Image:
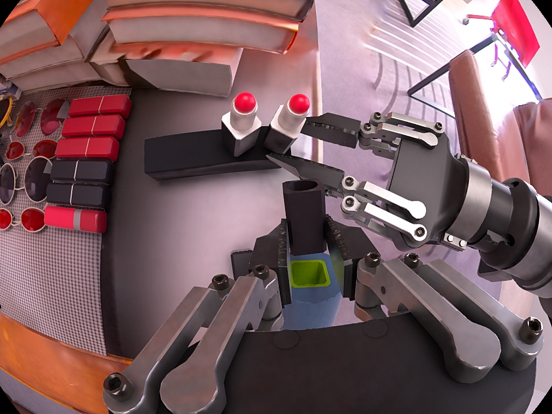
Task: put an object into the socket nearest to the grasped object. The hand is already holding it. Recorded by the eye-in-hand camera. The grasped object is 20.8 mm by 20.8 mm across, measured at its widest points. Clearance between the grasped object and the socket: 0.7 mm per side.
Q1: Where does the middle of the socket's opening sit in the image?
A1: [308, 272]
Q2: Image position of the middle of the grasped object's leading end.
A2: [307, 246]
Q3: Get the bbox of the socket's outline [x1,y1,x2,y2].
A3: [291, 261, 327, 285]
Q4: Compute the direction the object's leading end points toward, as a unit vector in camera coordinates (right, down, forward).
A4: [0.13, 0.91, 0.39]
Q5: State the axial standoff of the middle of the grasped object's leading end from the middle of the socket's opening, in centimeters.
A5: 2.58
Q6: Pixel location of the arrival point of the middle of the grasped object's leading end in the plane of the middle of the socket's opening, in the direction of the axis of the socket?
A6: [304, 277]
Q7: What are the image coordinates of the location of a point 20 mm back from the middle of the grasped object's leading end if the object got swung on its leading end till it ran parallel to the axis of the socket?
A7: [309, 218]
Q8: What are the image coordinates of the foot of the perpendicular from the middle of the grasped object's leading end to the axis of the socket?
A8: [312, 242]
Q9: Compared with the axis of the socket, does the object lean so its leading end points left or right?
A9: right
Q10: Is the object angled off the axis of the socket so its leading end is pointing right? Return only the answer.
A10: yes
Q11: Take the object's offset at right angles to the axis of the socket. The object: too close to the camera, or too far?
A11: Too close
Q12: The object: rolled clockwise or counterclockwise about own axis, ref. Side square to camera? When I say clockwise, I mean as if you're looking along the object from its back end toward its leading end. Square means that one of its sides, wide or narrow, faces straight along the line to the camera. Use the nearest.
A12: counterclockwise
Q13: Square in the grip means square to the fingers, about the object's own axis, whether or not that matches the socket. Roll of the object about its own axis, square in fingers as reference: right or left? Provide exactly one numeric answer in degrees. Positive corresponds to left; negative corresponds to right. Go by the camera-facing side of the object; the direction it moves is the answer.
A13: -1
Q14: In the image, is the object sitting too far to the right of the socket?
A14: No
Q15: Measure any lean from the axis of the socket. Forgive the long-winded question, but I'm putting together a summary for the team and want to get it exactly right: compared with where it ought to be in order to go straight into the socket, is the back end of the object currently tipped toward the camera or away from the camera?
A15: Away
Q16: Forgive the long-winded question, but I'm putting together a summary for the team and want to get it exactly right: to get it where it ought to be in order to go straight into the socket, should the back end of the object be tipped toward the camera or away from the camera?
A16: Toward
